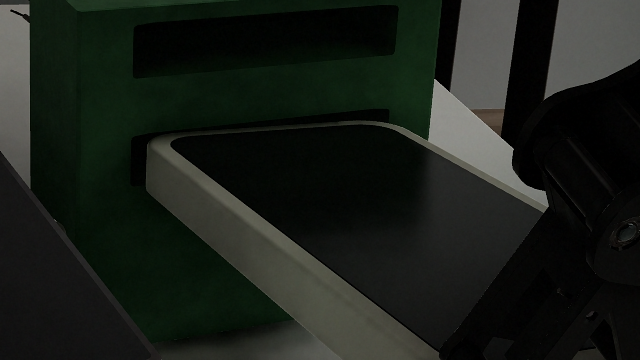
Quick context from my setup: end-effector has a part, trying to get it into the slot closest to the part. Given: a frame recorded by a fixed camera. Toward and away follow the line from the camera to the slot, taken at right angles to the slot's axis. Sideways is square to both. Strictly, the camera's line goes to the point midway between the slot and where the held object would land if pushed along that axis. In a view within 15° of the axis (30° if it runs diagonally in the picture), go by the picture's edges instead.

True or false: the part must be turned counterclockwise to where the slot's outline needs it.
True

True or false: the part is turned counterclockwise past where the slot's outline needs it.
False

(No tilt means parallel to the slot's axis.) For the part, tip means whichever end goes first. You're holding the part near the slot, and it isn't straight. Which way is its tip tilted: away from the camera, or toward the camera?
away

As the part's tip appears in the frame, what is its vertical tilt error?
Tip tilted down
